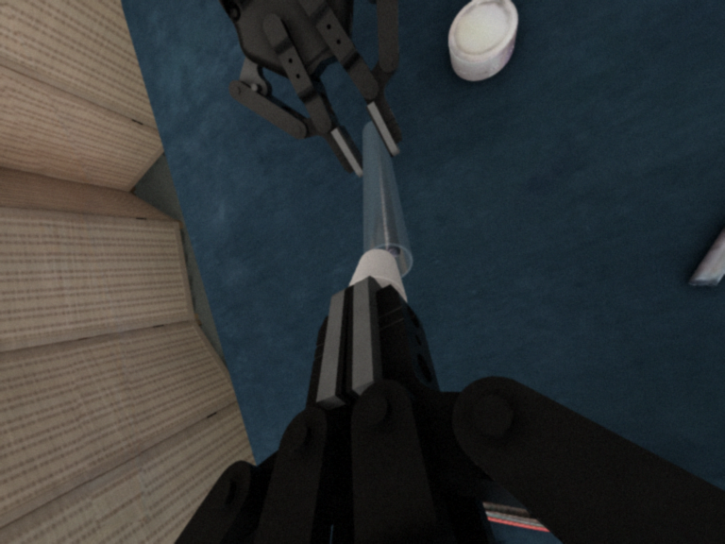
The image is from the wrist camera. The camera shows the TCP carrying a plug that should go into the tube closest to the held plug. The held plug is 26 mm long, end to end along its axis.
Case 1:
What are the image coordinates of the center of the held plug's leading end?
(377, 264)
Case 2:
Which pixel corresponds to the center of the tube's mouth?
(388, 264)
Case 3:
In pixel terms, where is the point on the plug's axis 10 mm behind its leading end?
(377, 277)
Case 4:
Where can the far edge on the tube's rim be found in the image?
(389, 280)
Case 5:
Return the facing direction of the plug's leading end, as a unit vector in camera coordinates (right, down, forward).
[0.08, -0.52, 0.85]
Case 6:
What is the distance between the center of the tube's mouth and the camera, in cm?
12.2 cm
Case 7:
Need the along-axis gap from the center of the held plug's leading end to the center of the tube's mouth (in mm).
4.1
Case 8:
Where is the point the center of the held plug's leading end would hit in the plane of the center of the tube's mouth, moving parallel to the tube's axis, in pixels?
(377, 258)
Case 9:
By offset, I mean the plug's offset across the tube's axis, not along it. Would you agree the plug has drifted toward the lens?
Yes
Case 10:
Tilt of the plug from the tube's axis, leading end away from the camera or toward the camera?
away
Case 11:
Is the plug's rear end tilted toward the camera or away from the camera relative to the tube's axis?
toward
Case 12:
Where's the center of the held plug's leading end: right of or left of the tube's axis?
left
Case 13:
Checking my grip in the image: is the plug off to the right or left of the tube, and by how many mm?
Left, 4.4 mm
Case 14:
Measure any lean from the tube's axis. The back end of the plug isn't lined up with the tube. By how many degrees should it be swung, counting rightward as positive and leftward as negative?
+3°
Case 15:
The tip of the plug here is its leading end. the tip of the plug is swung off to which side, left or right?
right
